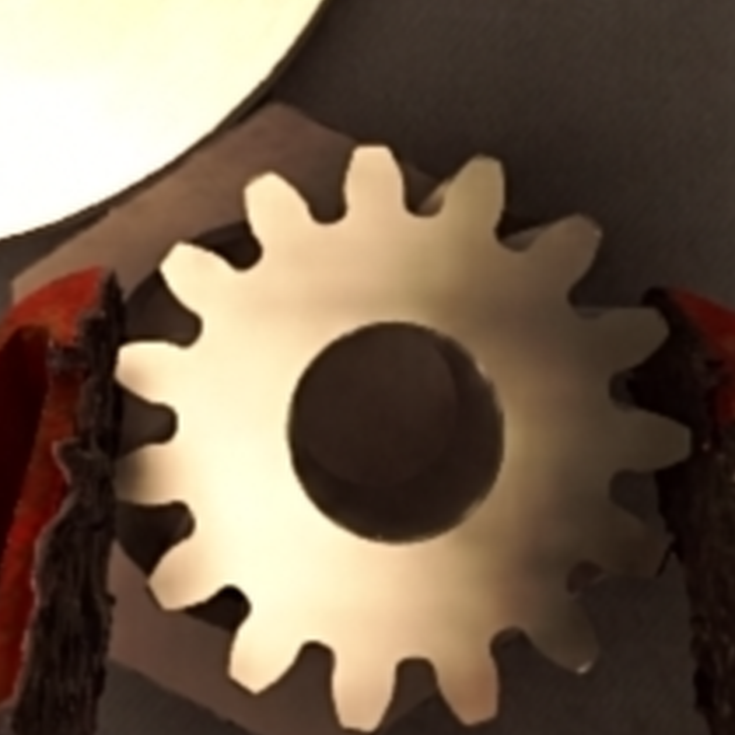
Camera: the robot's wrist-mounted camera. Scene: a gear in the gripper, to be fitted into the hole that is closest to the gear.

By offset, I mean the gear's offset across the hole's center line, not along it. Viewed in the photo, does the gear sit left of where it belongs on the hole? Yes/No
No
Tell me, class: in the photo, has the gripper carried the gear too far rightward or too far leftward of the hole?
It has carried it too far rightward.
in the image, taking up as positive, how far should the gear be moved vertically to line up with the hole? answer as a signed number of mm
-2.6 mm
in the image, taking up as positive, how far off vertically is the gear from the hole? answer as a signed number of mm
+2.6 mm
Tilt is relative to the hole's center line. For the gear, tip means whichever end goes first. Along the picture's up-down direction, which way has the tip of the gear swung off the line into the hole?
Upward
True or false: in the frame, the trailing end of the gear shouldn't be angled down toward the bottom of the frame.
True
